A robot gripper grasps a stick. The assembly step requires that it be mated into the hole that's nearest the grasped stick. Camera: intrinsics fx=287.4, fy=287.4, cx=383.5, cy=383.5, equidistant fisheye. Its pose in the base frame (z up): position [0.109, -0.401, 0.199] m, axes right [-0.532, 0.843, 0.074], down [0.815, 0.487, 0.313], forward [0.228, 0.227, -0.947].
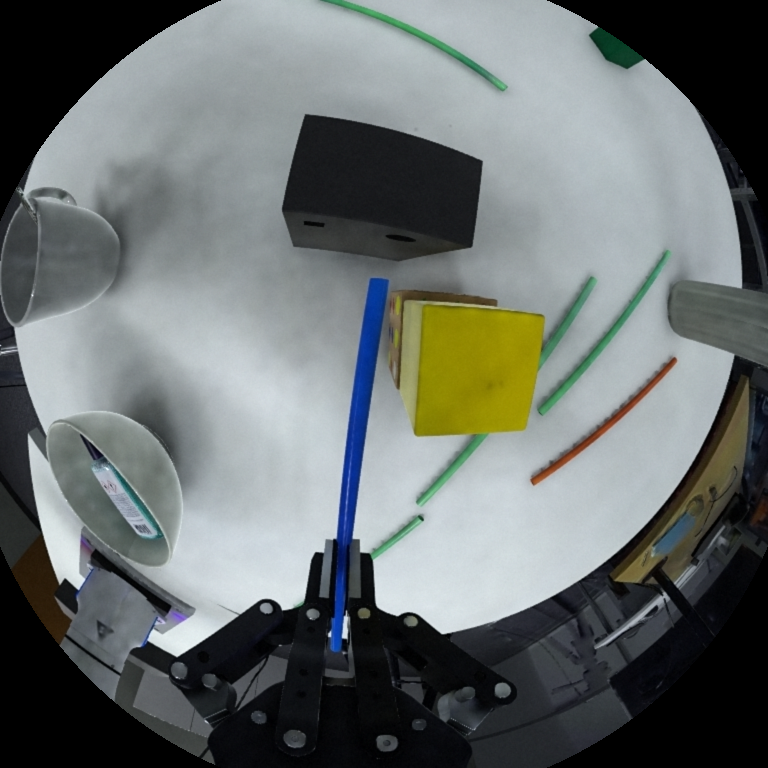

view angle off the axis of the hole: 78°

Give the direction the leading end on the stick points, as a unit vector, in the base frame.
[-0.91, -0.40, -0.14]

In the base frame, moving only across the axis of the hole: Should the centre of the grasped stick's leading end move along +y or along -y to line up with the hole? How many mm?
5 mm +y

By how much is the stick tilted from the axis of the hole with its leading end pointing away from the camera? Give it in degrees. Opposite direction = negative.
+8

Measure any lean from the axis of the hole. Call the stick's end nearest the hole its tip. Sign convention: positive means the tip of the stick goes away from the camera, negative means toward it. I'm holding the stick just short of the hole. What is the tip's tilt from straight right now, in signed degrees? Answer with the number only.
8

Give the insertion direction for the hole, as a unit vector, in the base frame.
[-0.92, -0.40, 0.00]
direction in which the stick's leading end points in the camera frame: [0.14, -0.98, -0.16]

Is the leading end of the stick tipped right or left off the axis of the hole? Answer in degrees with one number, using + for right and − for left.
0

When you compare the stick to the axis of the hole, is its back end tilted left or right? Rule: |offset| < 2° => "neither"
neither

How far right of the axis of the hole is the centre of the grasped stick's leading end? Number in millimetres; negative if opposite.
-6

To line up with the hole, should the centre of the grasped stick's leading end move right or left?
right
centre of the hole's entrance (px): [400, 238]

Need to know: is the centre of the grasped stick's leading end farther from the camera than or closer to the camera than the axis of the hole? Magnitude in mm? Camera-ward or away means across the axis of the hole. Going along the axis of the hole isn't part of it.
2 mm closer
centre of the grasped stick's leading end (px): [379, 279]
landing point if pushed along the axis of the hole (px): [386, 235]
